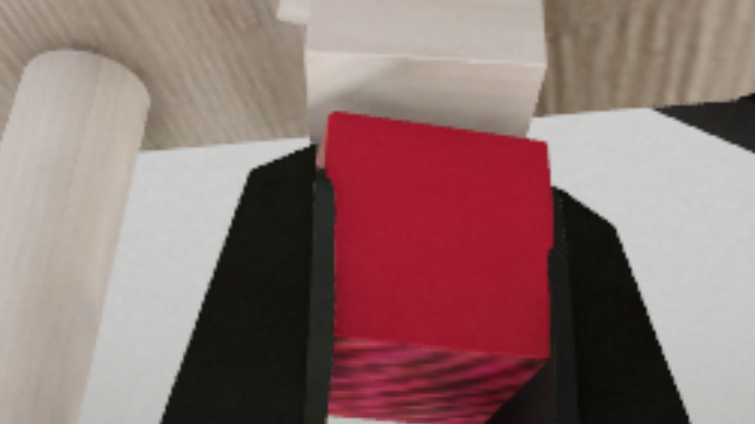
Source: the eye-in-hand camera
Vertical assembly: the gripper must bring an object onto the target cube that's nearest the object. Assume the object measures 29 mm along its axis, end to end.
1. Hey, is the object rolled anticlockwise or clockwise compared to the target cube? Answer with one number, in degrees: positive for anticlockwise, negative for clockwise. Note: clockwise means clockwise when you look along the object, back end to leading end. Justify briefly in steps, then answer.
Across its leading end, its midline runs from (313,171) to (514,197)
Matched to the target cube, that would run from (313,180) to (518,188)
So it's rolled about 10° clockwise
Answer: -10
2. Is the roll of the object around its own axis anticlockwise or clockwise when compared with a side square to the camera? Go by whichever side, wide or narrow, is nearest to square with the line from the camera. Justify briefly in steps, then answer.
Across its leading end, its midline runs from (313,171) to (514,197)
Square to the camera, that would run from (313,183) to (519,185)
So it's rolled about 13° clockwise
Answer: clockwise
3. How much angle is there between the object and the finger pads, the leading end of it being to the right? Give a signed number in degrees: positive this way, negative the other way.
0
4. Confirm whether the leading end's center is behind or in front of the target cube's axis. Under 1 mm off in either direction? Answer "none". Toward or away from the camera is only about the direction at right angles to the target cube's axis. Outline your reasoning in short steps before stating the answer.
Leading end at (415,184), target cube at (417,132)
Gap along the axis ≈ 4.5 mm
Pushed straight on, it lands at (416,157)
Its miss has a component of 25.0 px away from the viewer
Scale that way ≈ 4.23 px/mm
Offset = 25.0 / 4.23 = 5.9 mm
Answer: behind
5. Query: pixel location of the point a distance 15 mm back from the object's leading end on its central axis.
(414,282)
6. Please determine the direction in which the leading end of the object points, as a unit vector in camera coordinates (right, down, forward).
[0.04, -0.87, 0.49]
